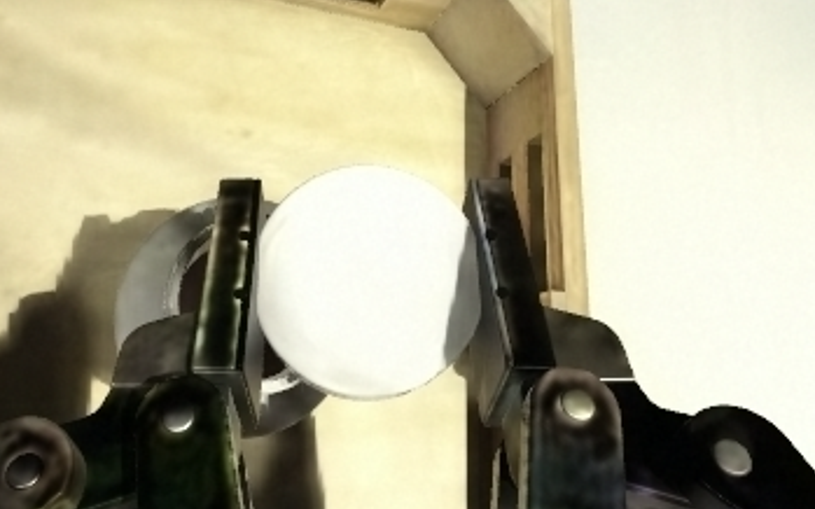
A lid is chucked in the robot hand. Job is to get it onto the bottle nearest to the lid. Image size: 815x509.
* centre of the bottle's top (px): (261, 298)
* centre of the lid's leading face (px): (365, 286)
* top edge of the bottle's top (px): (265, 211)
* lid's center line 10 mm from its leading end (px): (368, 275)
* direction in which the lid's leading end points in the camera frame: [-0.02, 0.32, 0.95]
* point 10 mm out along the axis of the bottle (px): (270, 291)
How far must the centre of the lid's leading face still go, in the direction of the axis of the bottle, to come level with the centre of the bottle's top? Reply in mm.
Unclear from nearly end-on: roughly 6 to 20 mm. A side view would settle it.
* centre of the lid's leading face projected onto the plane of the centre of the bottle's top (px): (343, 296)
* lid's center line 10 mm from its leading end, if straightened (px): (384, 278)
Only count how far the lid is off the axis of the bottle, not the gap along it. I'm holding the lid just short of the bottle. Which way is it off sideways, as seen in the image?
Right.
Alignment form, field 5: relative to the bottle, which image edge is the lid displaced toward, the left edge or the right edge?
Right edge
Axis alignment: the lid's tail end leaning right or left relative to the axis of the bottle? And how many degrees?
16 degrees left
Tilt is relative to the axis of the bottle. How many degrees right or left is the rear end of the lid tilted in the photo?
16° left.
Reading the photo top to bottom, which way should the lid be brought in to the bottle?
Toward the bottom
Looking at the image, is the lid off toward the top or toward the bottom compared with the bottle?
It's off toward the top of the image.
